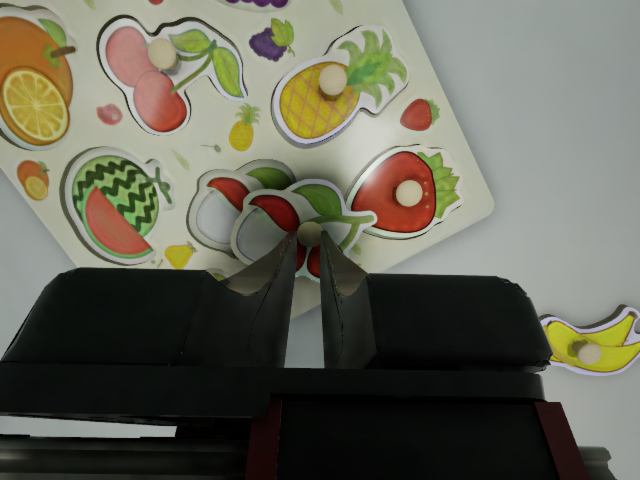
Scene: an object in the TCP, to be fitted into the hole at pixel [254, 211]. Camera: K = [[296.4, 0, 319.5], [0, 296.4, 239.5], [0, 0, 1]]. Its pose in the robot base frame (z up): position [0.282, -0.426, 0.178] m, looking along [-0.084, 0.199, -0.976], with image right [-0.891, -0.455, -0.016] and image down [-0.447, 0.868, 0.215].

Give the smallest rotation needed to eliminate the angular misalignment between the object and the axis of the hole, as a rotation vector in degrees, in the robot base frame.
[-1, 0, 0]
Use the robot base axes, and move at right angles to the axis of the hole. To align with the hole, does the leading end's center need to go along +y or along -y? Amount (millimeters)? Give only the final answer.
4.0 mm +y
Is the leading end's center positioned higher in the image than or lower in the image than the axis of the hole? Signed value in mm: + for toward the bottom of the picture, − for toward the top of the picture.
9.0
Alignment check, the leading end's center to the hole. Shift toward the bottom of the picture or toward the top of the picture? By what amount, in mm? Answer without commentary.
9.0 mm up
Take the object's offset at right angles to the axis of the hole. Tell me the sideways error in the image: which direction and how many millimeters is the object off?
Right, 26.4 mm
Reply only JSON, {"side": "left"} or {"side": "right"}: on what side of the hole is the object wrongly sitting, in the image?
{"side": "right"}
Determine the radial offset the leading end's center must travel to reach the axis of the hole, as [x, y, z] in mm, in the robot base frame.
[27.6, 4.0, 0.0]
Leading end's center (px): (302,229)
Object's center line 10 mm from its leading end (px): (301,233)
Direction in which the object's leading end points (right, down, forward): [0.00, -0.21, 0.98]
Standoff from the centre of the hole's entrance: 4.3 mm
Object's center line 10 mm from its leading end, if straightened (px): (301,233)
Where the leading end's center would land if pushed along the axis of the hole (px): (303,228)
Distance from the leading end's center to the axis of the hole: 27.9 mm
